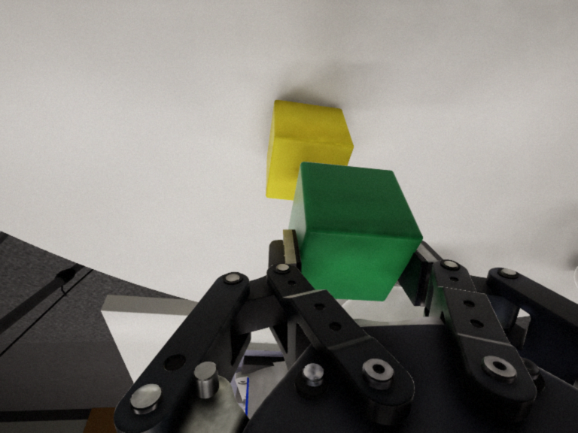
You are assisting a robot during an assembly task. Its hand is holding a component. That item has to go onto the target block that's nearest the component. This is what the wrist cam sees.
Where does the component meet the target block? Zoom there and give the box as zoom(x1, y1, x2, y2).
zoom(240, 70, 510, 340)
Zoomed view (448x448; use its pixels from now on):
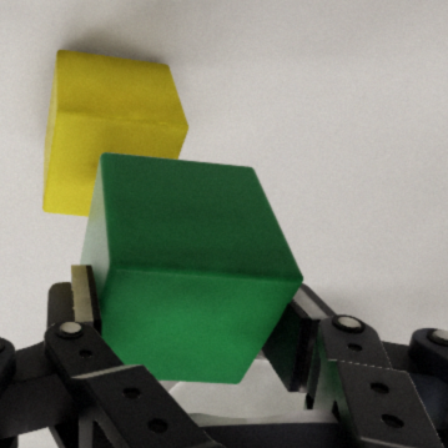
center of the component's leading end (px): (160,217)
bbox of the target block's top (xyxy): [41, 109, 191, 225]
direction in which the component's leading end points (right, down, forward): [-0.03, -0.69, 0.73]
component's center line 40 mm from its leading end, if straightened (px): (179,309)
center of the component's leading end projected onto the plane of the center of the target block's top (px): (149,164)
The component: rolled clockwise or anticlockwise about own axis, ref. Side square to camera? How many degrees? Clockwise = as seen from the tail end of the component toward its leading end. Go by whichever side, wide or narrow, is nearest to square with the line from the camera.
clockwise, 22°
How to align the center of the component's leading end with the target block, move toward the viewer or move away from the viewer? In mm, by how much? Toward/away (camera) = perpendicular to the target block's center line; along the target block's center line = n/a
away, 0.7 mm
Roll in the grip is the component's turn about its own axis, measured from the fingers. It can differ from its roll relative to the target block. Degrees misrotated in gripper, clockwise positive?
+7°
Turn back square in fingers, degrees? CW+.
-7°
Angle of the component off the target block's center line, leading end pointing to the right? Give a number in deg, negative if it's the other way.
0
